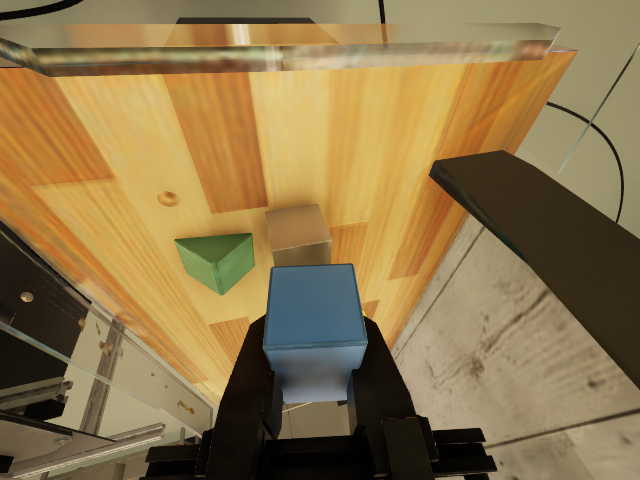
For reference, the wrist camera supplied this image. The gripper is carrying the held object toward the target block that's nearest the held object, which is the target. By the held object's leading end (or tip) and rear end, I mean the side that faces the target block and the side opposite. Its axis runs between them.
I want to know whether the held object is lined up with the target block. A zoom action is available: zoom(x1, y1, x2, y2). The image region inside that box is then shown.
zoom(190, 150, 460, 420)
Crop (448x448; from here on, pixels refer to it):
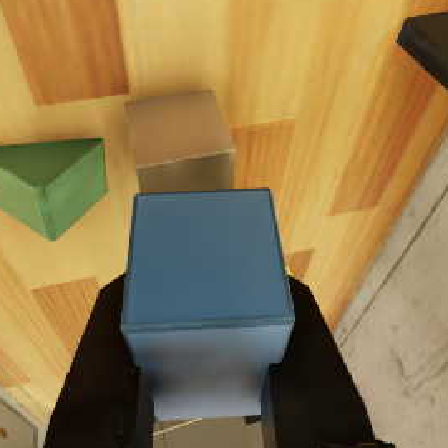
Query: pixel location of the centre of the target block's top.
(188, 191)
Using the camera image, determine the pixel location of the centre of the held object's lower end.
(205, 262)
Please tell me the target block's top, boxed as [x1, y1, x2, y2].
[133, 148, 238, 228]
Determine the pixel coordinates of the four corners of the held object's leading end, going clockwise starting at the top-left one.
(133, 190), (272, 185), (253, 309), (159, 314)
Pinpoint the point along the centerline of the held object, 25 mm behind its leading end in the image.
(209, 365)
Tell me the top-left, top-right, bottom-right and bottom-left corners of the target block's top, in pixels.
(133, 167), (238, 148), (233, 210), (145, 228)
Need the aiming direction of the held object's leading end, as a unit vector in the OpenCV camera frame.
[-0.05, -0.72, 0.69]
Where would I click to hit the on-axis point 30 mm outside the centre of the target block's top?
(212, 280)
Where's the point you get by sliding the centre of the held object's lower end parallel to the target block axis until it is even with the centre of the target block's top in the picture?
(184, 183)
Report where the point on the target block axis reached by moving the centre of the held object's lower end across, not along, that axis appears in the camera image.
(209, 269)
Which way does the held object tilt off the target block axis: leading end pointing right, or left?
right
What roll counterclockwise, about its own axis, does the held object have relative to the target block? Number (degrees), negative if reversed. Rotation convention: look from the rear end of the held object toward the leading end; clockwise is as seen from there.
1
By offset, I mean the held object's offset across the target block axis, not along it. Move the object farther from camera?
Yes
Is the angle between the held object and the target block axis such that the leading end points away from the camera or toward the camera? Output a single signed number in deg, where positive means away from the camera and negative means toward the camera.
2
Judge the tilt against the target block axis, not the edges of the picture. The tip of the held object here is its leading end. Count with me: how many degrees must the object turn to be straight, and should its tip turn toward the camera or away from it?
2 degrees, toward the camera.
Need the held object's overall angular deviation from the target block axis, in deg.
11°
